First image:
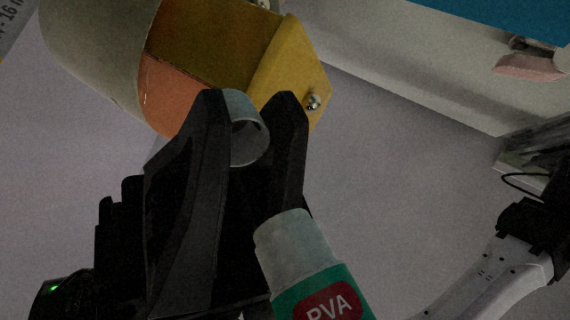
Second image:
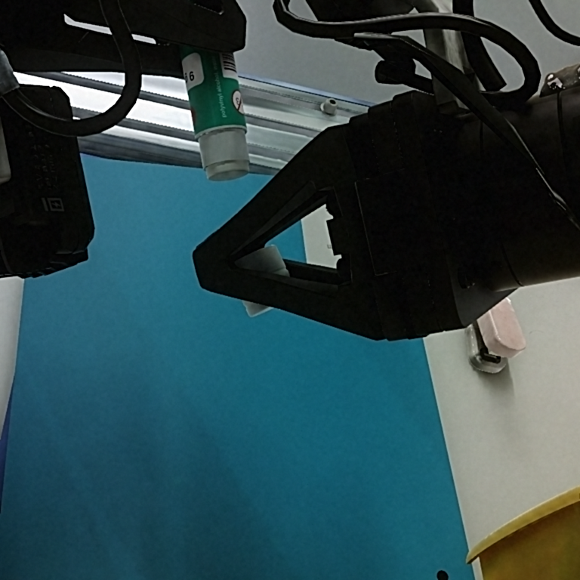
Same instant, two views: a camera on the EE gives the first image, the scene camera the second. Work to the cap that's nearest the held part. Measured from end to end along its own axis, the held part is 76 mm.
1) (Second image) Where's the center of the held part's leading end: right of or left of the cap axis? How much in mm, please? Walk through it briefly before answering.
Leading end at (228, 176), cap at (251, 256)
Gap along the axis ≈ 30.2 mm
Pushed straight in, it lands at (263, 250)
Its miss has a component of 14.1 px right
Scale that way ≈ 2.75 px/mm
Offset = 14.1 / 2.75 = 5.1 mm
Answer: right, 5.1 mm

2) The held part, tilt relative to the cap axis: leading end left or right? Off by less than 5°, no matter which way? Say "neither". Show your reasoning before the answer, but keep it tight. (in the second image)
Leading end at (228, 176)
50 mm back along its center line: (205, 44)
If it were straight, that would be at (171, 55)
The difference has a component of 35.3 px right
At about 2.71 px/mm, that's 35.3 / 2.71 = 13.0 mm
Its tail end leans asin(13.0 / 50) = 15° that way, so its leading end points left
Answer: left
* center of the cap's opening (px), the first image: (241, 143)
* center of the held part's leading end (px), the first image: (280, 223)
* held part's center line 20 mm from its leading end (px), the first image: (316, 300)
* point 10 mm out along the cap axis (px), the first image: (250, 163)
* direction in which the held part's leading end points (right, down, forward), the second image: [0.18, 0.98, -0.07]
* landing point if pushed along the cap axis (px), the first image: (247, 154)
